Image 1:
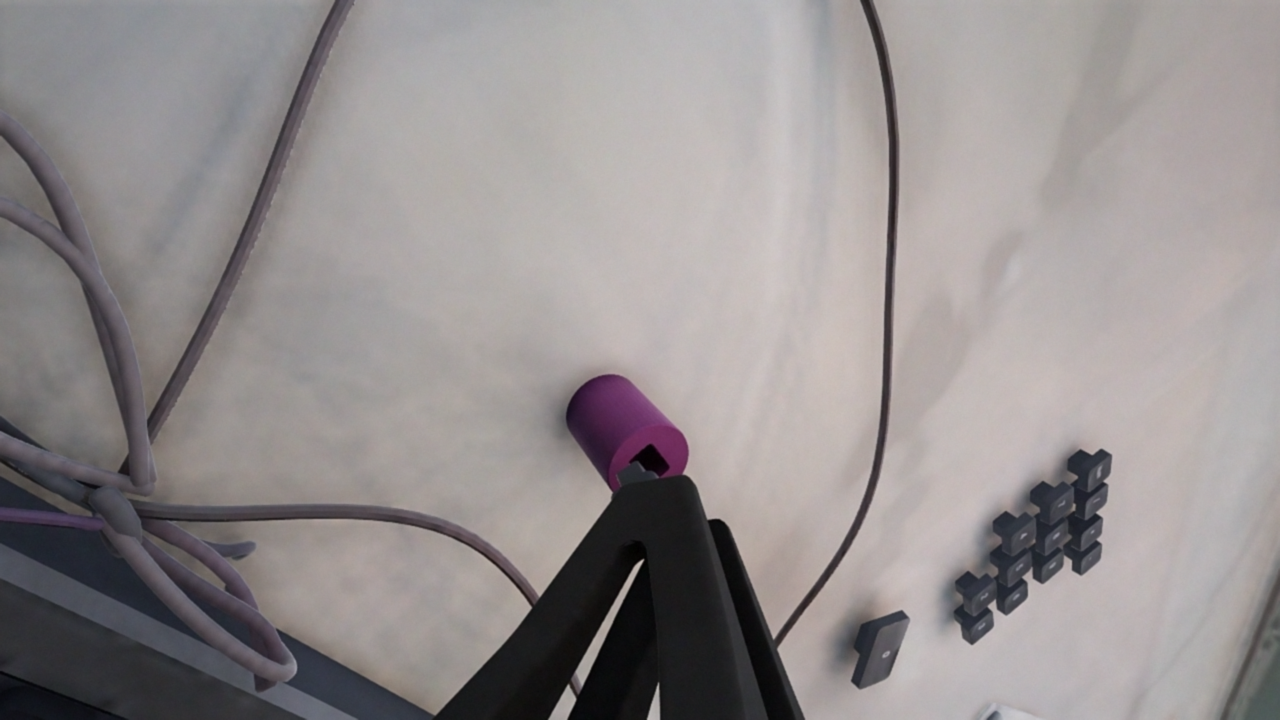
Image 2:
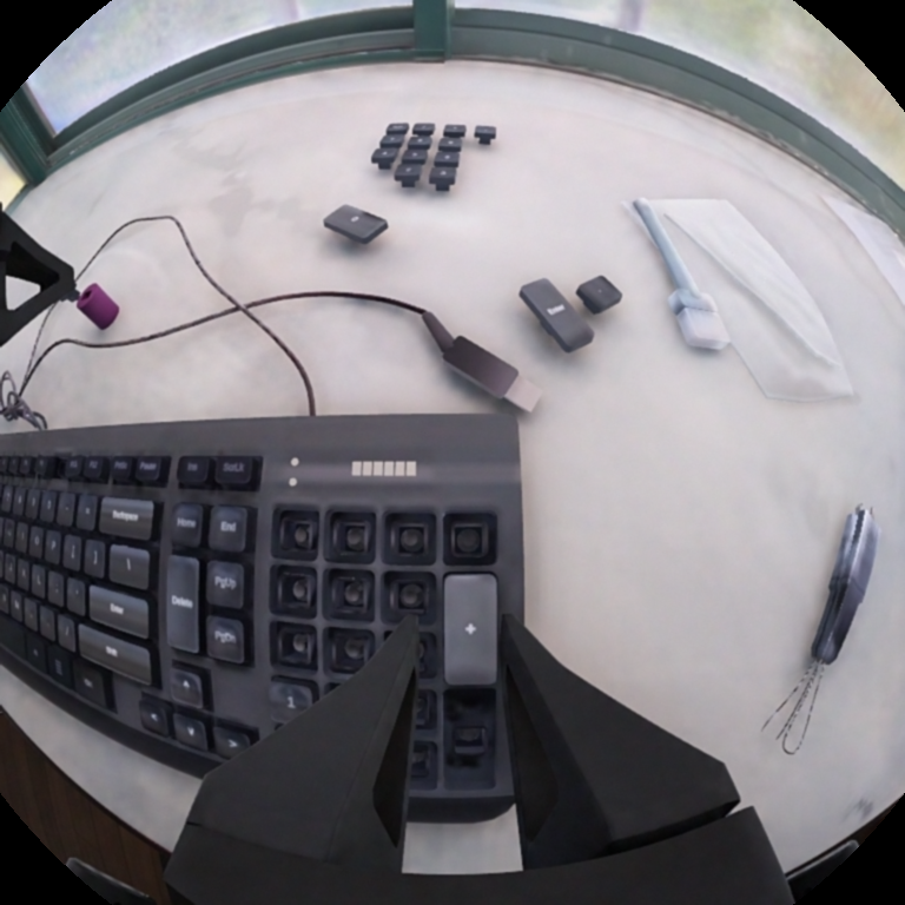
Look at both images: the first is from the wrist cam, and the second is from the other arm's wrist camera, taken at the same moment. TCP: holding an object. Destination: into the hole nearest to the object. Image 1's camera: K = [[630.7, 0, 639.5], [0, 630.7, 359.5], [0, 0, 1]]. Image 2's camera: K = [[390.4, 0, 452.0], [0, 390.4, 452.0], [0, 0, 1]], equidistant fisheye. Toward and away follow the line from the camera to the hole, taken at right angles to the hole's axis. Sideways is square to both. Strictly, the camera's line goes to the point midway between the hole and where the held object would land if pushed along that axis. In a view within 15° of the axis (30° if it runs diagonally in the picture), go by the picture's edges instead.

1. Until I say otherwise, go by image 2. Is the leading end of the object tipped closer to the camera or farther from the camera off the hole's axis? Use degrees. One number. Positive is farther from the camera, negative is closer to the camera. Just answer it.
+5
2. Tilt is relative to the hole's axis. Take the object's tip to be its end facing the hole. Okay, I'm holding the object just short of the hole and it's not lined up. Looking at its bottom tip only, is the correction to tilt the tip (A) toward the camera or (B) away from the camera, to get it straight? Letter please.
A
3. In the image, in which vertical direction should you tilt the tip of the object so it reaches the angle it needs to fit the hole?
Down
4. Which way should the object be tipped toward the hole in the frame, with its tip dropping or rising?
dropping
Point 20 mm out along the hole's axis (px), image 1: (695, 519)
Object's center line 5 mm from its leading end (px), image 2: (71, 294)
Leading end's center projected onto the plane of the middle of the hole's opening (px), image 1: (625, 466)
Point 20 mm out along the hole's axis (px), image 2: (68, 276)
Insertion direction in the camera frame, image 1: [-0.44, -0.40, 0.81]
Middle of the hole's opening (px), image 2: (86, 295)
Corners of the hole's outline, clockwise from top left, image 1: (627, 462), (651, 442), (671, 467), (648, 487)
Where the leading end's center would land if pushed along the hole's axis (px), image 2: (80, 301)
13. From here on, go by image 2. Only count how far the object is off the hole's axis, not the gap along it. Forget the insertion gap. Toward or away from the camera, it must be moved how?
Toward the camera
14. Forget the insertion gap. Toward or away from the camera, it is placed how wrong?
Too far away from the camera
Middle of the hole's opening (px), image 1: (649, 464)
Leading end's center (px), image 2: (76, 297)
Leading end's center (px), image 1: (635, 478)
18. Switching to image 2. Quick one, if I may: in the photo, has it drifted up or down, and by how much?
Down, 6 mm
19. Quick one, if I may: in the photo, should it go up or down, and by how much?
Up, 6 mm
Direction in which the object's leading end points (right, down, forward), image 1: [-0.31, -0.49, 0.81]
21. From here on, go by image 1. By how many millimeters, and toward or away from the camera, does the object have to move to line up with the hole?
4 mm away from the camera.
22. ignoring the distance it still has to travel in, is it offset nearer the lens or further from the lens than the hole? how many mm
nearer the lens, 4 mm
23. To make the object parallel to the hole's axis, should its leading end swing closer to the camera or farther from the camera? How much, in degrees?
0°
